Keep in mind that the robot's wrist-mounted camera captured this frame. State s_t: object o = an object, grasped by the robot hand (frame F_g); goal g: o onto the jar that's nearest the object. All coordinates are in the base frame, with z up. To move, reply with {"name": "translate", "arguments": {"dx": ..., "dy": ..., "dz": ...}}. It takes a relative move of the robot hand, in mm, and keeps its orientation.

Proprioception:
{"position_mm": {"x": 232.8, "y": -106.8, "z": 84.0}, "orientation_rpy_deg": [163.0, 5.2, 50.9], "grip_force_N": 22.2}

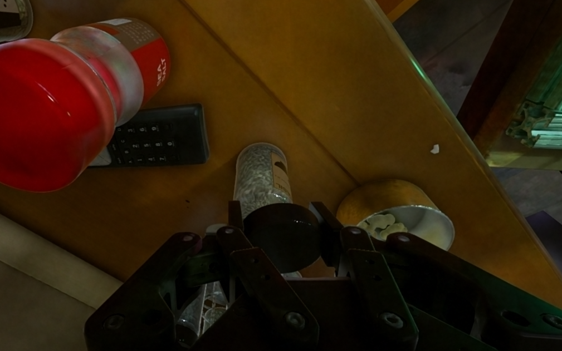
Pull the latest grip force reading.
22.2 N

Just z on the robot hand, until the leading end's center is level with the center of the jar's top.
{"name": "translate", "arguments": {"dx": 0.0, "dy": 0.0, "dz": -27.5}}
